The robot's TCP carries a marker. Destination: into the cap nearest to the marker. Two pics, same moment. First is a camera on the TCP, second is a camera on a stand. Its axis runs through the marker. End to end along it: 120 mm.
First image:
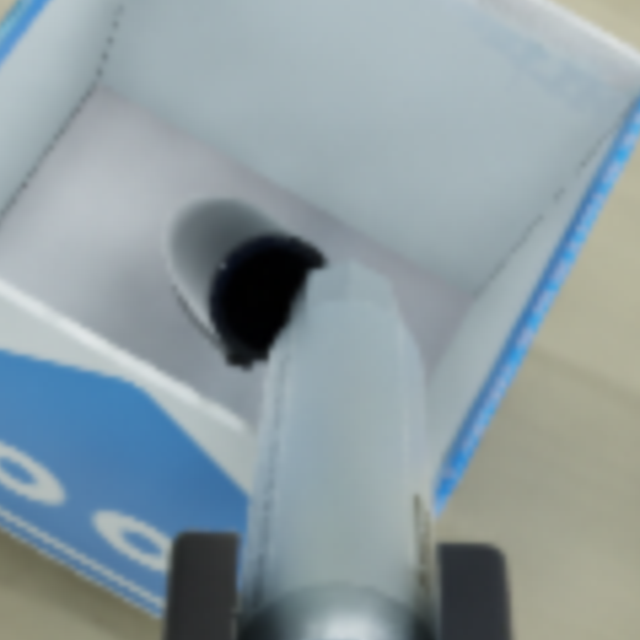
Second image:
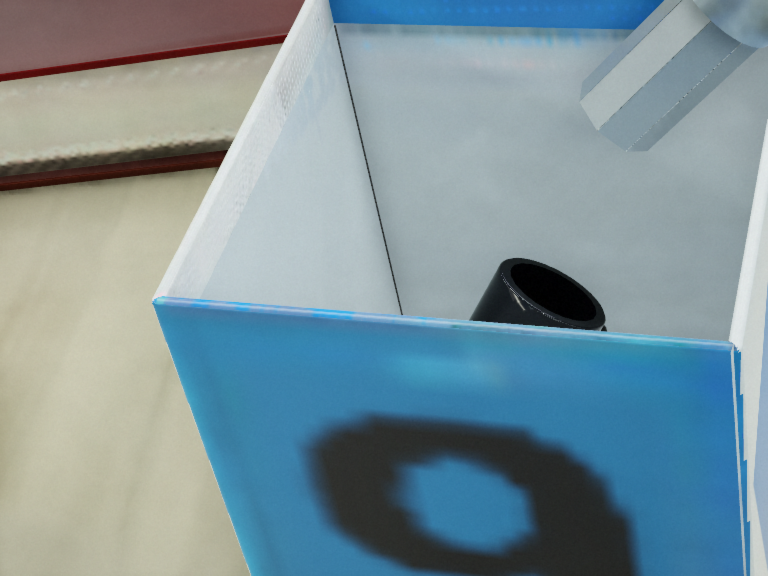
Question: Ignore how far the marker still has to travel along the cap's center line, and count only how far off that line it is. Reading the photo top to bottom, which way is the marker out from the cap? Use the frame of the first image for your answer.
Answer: Toward the top
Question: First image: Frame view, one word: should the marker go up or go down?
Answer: down
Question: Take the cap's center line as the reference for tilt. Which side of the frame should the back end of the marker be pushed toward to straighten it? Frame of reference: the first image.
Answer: Right
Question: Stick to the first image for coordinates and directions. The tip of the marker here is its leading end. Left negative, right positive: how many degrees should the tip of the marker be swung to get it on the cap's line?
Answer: -18.7°
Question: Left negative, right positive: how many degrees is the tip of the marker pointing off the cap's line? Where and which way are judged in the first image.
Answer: 18.7°
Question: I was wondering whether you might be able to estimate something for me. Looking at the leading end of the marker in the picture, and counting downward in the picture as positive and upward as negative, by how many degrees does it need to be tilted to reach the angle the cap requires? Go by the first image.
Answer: +2.8°
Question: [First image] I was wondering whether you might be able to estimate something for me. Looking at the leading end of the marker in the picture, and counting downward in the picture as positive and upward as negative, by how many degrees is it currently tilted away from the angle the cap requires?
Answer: -2.8°
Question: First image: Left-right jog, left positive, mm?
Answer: 0.9 mm
